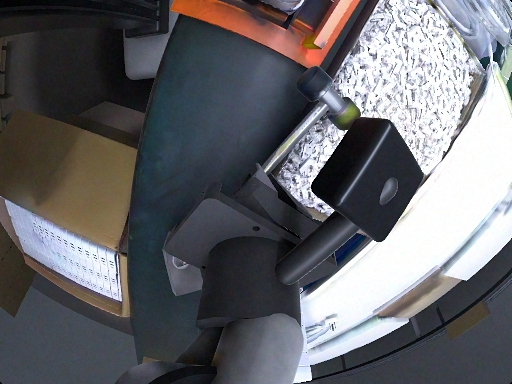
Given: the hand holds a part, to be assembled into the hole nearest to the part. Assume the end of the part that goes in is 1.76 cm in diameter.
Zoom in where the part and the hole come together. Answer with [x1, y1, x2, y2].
[130, 210, 230, 310]
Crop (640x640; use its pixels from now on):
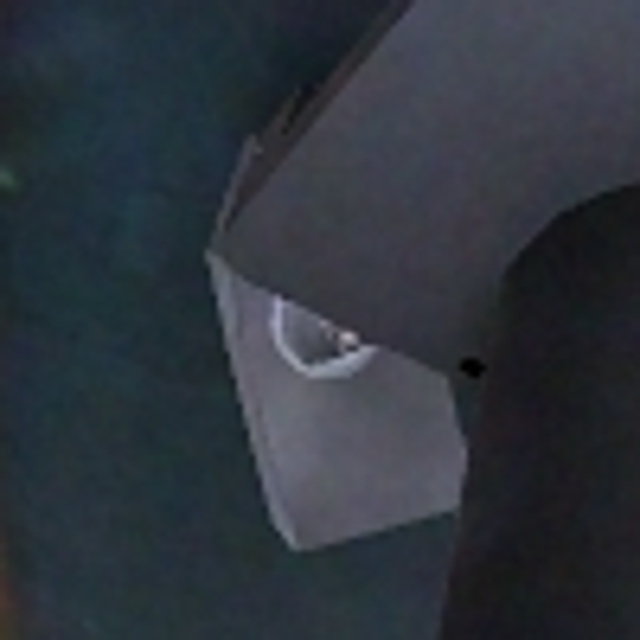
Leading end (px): (343, 332)
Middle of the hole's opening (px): (327, 321)
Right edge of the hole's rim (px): (374, 322)
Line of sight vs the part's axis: 40.1°
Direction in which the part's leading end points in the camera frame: [-0.63, 0.67, 0.40]
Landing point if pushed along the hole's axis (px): (328, 325)

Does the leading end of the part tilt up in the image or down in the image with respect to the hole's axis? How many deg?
Hard to tell from this view: probably between 18.0° up and 58.0° down. I'd look again from closer, or from another side.

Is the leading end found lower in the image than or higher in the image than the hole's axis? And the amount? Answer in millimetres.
Lower, 0.8 mm

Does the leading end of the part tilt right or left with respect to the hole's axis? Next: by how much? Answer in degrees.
Unclear from this view: probably between 49.0° left and 27.0° right. I'd look again from closer, or from another side.
